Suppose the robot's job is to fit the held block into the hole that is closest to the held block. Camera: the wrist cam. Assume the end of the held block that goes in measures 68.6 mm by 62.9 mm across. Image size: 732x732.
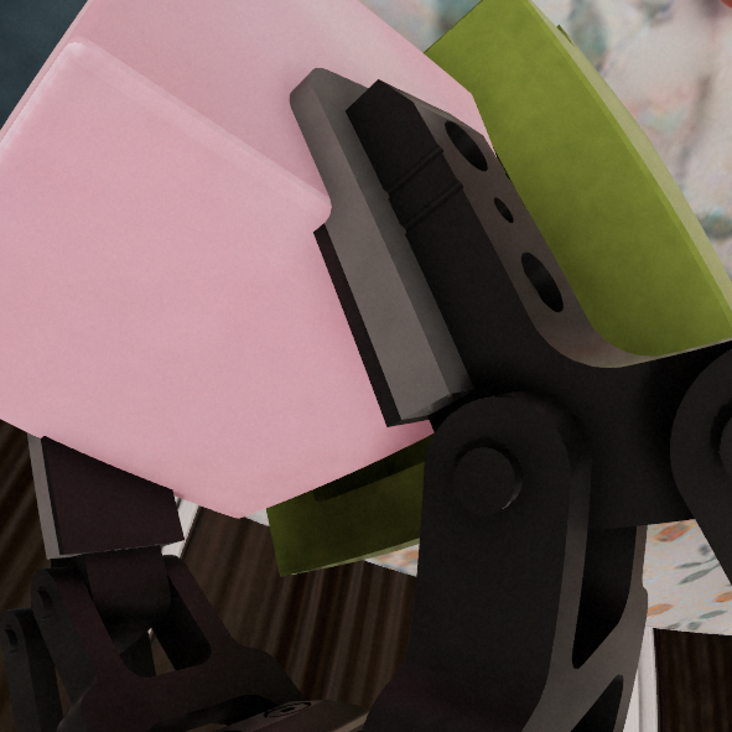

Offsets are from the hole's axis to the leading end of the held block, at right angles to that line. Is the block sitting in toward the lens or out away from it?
in
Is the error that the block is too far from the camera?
No
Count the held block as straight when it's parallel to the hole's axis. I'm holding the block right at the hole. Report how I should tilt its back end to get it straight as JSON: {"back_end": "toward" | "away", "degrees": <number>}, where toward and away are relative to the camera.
{"back_end": "toward", "degrees": 15}
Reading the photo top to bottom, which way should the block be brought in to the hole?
Toward the top
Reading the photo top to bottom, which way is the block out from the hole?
Toward the bottom
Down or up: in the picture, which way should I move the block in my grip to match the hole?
up
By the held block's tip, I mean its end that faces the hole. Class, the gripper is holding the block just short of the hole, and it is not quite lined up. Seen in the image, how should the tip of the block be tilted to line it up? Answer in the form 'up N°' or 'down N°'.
up 14°
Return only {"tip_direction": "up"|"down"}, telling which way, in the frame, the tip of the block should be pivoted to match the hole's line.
{"tip_direction": "up"}
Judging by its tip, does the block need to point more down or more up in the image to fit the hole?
up
